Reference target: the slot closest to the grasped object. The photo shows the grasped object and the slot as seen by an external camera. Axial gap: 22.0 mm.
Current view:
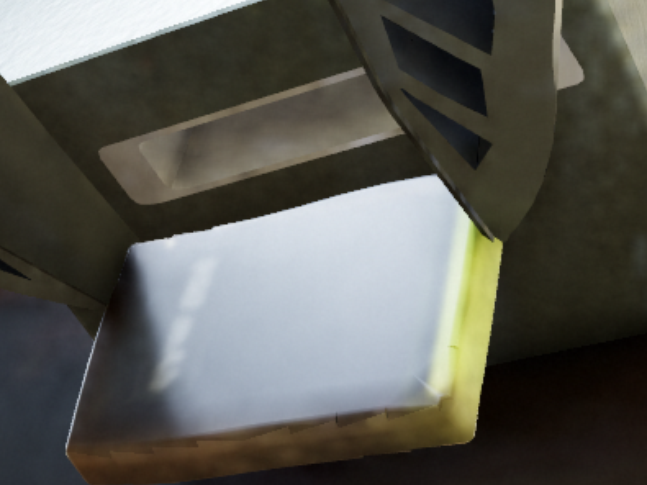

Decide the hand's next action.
Swing the grasped object's rear end 5 degrees to the left and 7 degrees nearer to the camera, pivoting on its leading end. Then slide it straight in.
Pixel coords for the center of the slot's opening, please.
(326, 117)
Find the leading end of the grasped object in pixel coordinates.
(301, 216)
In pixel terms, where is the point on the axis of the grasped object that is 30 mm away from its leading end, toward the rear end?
(273, 397)
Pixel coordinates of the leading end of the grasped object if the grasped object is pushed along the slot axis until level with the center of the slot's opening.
(327, 118)
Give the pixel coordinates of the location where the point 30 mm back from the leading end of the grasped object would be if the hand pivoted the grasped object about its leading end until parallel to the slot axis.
(259, 375)
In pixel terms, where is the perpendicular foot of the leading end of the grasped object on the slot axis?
(300, 215)
